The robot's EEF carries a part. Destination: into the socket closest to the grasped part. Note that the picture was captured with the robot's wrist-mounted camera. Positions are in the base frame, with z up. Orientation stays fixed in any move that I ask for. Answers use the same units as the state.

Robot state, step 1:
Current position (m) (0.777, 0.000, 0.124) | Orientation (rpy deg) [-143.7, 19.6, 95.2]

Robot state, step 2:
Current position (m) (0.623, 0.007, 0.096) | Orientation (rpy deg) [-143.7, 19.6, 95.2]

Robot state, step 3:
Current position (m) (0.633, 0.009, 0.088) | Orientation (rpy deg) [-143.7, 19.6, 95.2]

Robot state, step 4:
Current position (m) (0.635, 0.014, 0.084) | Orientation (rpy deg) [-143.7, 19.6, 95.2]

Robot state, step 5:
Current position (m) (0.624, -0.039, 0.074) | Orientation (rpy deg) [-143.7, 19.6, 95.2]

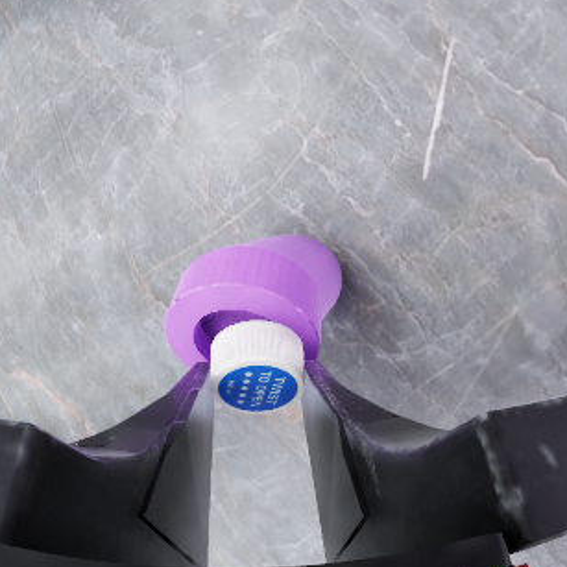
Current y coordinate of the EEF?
-0.039 m

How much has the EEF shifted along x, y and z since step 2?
(0.001, -0.046, -0.022)

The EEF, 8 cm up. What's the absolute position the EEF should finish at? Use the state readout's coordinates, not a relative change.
(0.624, -0.039, 0.154)
